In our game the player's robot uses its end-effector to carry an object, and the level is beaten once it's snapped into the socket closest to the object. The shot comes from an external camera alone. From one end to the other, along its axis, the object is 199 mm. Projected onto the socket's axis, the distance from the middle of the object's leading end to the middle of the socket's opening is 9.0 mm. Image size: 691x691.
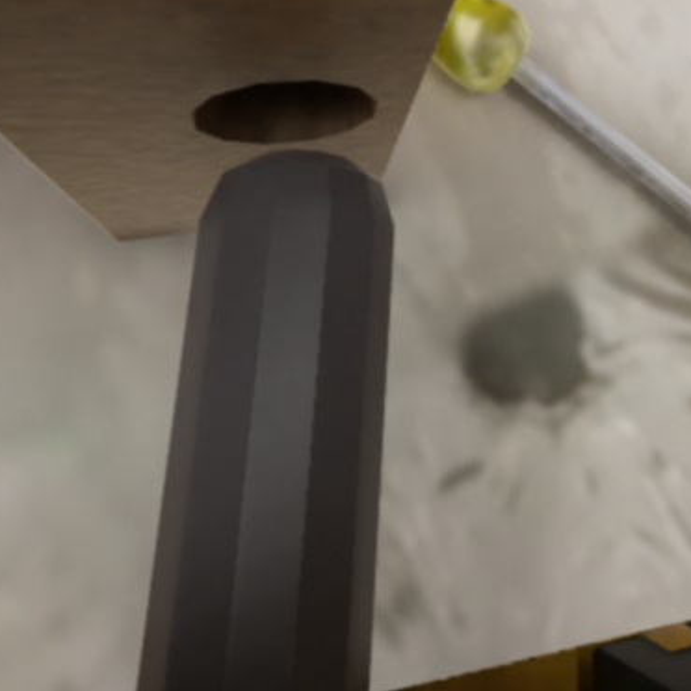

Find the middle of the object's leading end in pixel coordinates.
(305,160)
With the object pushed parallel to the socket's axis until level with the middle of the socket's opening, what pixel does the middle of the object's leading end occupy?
(298,97)
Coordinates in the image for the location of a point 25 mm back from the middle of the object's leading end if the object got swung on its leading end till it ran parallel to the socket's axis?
(326,351)
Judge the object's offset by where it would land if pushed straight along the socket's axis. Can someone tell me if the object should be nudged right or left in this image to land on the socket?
It should be nudged left.
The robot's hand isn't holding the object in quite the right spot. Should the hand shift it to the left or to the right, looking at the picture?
It should shift it to the left.
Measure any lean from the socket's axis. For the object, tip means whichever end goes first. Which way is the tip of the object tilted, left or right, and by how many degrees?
Right, 10 degrees
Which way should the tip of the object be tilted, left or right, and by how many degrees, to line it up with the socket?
Left, 10 degrees
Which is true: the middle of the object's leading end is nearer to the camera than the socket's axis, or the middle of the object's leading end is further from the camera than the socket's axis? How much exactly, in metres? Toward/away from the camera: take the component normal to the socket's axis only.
0.0065 m nearer
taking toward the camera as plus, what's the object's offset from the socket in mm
+6.5 mm
